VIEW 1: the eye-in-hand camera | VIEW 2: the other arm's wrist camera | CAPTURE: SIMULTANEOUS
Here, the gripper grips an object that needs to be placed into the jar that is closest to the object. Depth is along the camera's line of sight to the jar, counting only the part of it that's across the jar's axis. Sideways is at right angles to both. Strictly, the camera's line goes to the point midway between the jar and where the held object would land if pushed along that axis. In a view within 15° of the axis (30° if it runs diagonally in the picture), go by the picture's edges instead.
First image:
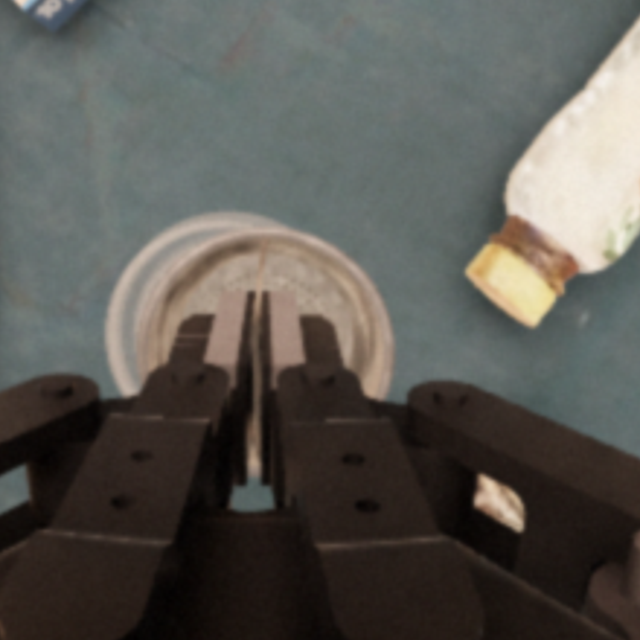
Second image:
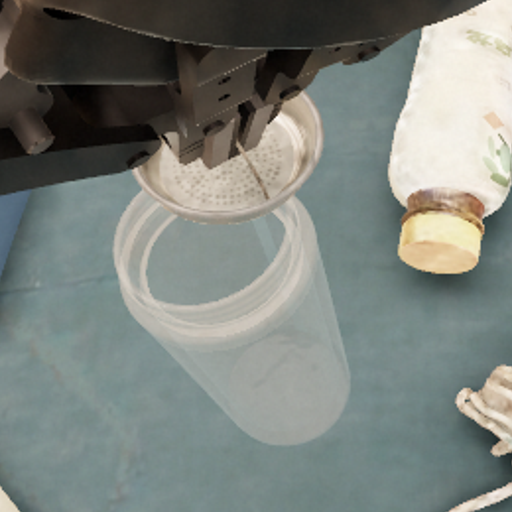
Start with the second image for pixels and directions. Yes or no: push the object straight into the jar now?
No. Swing the object's back end 8° left and 8° away from the camera, pivoting on its leading end. Shift the object 16 mm left and 3 mm toward the camera. Then push it straight in.
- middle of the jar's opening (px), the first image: [214, 336]
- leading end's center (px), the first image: [265, 341]
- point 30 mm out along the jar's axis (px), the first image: [190, 341]
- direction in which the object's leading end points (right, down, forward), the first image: [-0.01, -0.07, 1.00]
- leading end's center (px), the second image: [227, 161]
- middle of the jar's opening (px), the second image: [200, 230]
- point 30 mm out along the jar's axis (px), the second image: [175, 186]
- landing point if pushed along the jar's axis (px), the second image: [244, 203]
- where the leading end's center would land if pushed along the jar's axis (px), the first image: [277, 336]
